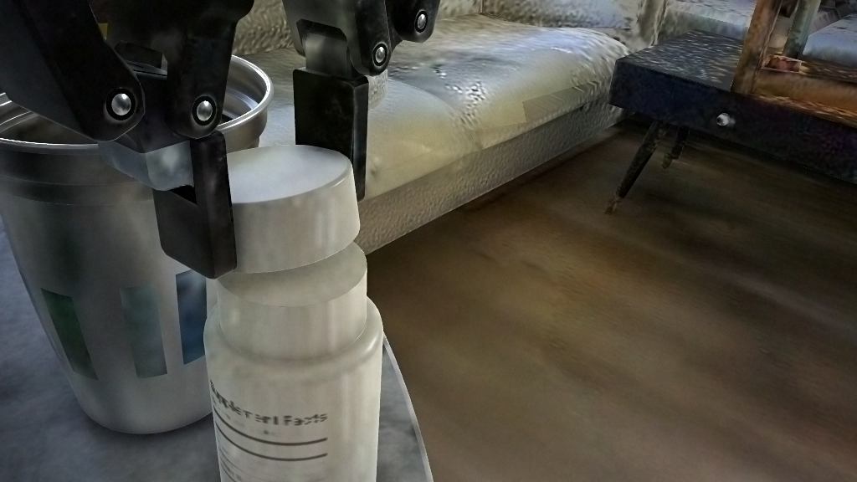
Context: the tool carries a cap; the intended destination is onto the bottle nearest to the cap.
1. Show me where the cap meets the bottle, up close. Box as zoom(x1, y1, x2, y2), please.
zoom(90, 60, 430, 400)
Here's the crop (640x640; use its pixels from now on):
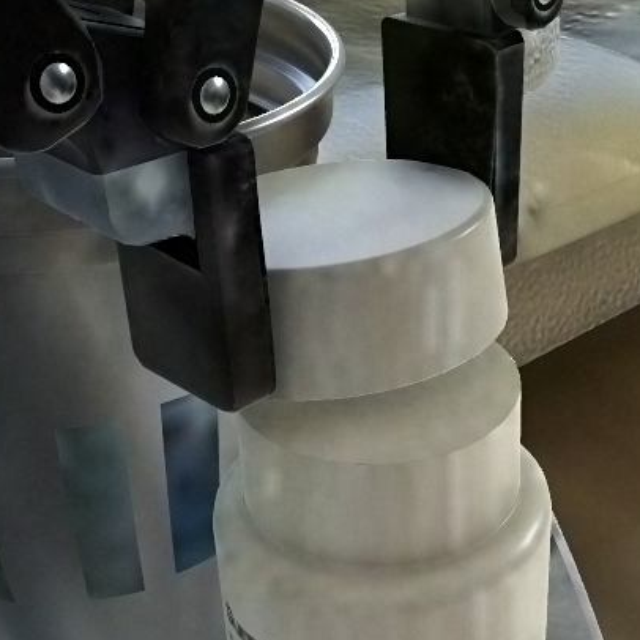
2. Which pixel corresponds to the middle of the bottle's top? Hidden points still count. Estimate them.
[379, 379]
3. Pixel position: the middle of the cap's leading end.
[350, 328]
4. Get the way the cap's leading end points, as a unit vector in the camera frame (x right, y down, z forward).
[0.07, 0.90, 0.43]
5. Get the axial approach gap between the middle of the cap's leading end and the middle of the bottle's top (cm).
0.63 cm
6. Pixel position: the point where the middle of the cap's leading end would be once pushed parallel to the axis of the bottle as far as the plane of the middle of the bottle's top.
[352, 364]
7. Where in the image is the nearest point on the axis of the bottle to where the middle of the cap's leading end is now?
[378, 342]
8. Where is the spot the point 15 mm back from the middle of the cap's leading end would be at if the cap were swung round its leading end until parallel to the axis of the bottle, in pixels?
[346, 236]
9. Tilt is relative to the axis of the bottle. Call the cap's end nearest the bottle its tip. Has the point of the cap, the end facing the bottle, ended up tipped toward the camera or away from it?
Toward the camera
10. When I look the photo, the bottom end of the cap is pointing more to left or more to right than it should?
right
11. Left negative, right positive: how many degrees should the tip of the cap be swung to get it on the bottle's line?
-7°
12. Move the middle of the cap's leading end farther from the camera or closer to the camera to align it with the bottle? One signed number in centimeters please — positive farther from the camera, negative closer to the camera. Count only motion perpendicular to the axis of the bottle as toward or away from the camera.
-0.43
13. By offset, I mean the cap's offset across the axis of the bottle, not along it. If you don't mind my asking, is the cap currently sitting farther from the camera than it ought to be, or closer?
farther
